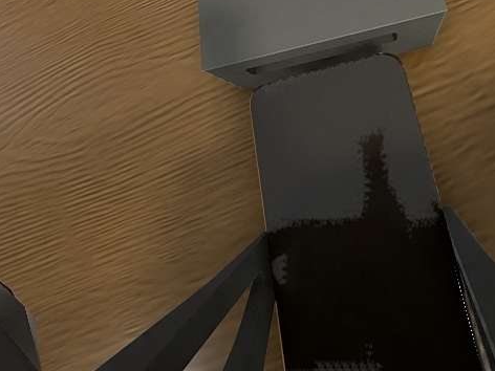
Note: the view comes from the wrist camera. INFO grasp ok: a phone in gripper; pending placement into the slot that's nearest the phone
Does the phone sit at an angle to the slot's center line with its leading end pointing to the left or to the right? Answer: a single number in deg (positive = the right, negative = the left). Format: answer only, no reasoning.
-0.6
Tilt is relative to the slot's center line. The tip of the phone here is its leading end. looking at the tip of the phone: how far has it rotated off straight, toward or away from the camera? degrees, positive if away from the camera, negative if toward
-3.9°
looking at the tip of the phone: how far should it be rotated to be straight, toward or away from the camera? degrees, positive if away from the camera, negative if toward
+3.9°
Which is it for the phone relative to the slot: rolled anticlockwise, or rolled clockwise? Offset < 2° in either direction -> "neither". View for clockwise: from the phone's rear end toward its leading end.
anticlockwise
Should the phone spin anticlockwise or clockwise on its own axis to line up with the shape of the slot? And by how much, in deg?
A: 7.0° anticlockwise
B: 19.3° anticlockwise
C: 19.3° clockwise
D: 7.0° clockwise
D
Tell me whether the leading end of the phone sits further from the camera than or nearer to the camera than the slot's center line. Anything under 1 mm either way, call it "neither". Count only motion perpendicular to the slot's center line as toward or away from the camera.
nearer
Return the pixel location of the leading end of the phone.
(320, 70)
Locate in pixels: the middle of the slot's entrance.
(320, 55)
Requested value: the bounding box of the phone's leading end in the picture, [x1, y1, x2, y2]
[256, 50, 390, 87]
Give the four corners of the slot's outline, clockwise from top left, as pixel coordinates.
(243, 69), (397, 31), (397, 40), (253, 75)
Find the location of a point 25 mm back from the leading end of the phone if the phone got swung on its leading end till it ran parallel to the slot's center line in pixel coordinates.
(330, 124)
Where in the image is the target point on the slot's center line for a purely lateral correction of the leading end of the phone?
(324, 74)
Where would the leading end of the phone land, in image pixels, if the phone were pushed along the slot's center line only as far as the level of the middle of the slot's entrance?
(316, 49)
